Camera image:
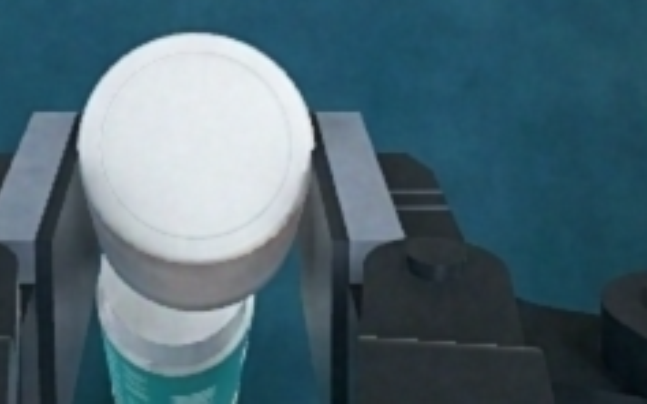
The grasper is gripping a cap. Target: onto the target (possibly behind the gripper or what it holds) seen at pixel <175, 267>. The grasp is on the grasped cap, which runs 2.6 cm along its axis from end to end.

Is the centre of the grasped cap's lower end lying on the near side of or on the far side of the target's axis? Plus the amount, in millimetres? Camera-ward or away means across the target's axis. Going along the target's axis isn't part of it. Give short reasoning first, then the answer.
Bottom at (195, 205), target at (175, 267)
Gap along the axis ≈ 34.8 mm
Pushed straight on, it lands at (193, 283)
Its miss has a component of 16.7 px to the near side
Scale that way ≈ 6.95 px/mm
Offset = 16.7 / 6.95 = 2.4 mm
So: near side, 2.4 mm
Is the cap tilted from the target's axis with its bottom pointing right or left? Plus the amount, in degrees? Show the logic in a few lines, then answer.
Bottom at (195, 205)
20 mm back along its center line: (195, 158)
If it were straight, that would be at (197, 146)
The difference has a component of 1.4 px left
At about 9.12 px/mm, that's 1.4 / 9.12 = 0.2 mm
Its top leans asin(0.2 / 20) = 1° that way, so its bottom points right
So: right, 1 degree
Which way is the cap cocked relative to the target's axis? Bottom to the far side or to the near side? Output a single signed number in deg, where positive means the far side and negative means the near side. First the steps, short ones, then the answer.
Bottom at (195, 205)
20 mm back along its center line: (195, 158)
If it were straight, that would be at (197, 146)
The difference has a component of 11.8 px to the near side
At about 8.75 px/mm, that's 11.8 / 8.75 = 1.3 mm
Its top leans asin(1.3 / 20) = 4° that way, so its bottom points to the far side
So: 4
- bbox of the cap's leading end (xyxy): [93, 106, 298, 312]
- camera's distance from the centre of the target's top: 20.1 cm
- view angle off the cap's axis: 14 degrees
